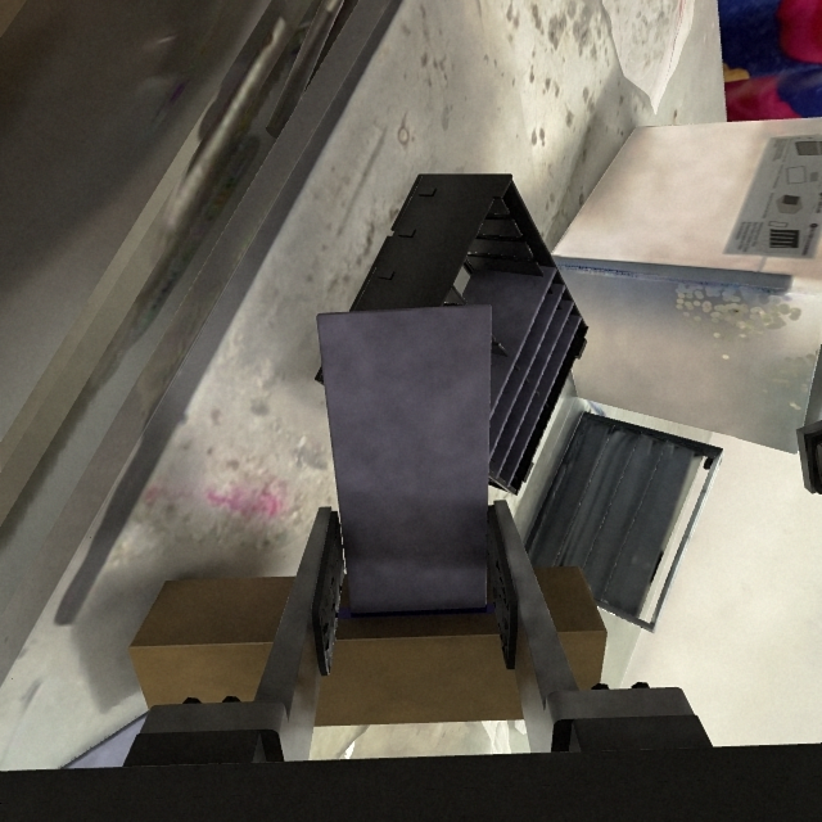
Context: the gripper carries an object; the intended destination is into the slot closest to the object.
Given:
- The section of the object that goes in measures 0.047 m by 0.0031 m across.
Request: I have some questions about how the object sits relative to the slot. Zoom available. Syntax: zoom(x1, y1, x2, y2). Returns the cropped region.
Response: zoom(190, 220, 640, 670)
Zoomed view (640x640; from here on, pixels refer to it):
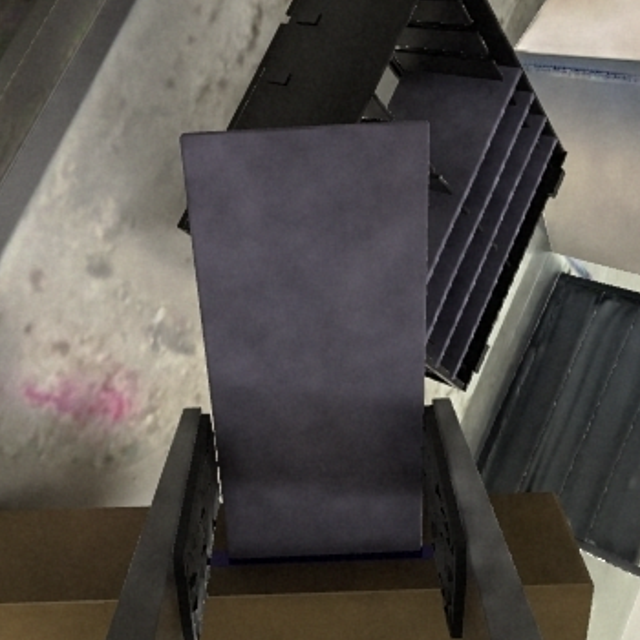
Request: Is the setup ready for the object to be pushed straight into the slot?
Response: Yes. It's lined up and straight, so slide it straight in.
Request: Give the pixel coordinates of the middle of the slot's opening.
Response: (325, 555)
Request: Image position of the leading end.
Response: (325, 552)
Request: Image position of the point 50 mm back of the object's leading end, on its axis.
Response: (317, 381)
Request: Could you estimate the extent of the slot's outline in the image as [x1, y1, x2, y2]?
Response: [227, 546, 423, 564]
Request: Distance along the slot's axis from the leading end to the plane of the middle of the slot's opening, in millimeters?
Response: 0.8 mm
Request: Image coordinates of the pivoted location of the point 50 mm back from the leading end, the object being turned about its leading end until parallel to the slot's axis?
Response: (317, 379)
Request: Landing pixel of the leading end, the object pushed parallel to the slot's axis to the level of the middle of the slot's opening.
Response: (325, 555)
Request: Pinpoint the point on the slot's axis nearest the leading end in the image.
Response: (325, 552)
